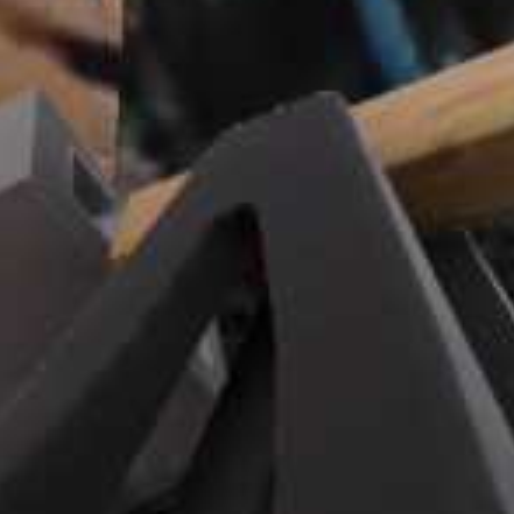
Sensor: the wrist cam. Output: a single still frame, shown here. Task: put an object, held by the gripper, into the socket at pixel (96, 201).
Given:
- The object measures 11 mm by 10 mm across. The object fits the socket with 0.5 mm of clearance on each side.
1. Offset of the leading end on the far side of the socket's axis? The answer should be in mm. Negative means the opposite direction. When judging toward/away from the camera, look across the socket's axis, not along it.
-8.9
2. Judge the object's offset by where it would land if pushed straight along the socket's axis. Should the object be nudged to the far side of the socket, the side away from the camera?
Yes
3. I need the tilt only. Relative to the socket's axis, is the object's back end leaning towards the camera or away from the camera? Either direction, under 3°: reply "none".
Towards
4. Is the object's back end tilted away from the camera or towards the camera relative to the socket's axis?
Towards
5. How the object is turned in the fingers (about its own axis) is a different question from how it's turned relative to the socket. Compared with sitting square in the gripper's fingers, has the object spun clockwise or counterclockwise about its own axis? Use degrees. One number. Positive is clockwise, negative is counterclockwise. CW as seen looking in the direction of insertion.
2
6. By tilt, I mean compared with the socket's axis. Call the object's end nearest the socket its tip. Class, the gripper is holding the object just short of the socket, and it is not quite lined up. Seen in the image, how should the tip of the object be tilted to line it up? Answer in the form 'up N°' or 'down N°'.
down 5°
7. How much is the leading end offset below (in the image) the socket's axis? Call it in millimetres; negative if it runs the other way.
8.6
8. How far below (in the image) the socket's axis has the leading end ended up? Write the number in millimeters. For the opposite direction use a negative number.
8.6
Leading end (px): (147, 249)
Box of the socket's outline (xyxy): [71, 148, 121, 254]
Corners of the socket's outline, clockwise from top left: (71, 148), (118, 207), (121, 254), (71, 193)
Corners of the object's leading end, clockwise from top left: (128, 192), (184, 242), (167, 306), (106, 258)
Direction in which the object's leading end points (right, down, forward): [-0.78, 0.25, 0.58]
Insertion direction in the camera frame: [-0.88, 0.44, 0.18]
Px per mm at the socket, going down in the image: 7.4
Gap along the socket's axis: 5.7 mm
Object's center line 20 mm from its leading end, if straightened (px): (294, 176)
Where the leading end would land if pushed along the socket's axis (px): (108, 269)
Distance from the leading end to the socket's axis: 12.4 mm
